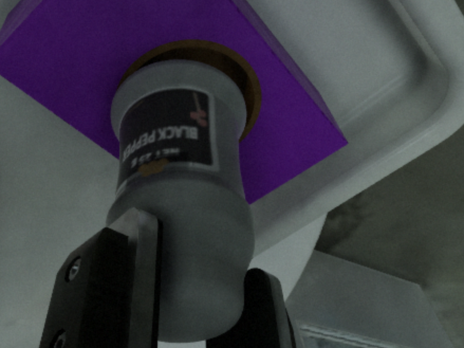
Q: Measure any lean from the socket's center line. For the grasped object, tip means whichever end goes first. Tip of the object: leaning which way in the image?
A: Right

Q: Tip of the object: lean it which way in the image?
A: Left

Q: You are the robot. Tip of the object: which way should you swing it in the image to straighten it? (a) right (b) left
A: b

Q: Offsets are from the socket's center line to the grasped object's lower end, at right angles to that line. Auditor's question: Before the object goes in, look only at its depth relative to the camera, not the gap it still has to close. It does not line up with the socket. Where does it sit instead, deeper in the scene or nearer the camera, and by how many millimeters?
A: Nearer the camera, 1.0 mm

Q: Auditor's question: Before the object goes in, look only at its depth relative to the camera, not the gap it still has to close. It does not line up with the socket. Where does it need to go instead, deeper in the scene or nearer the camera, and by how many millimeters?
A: Deeper in the scene, 1.0 mm

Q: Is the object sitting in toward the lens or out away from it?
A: in

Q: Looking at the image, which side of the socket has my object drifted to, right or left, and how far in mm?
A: Left, 3.7 mm

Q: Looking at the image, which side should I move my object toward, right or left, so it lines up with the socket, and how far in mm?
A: Right, 3.7 mm

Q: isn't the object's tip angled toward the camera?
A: yes
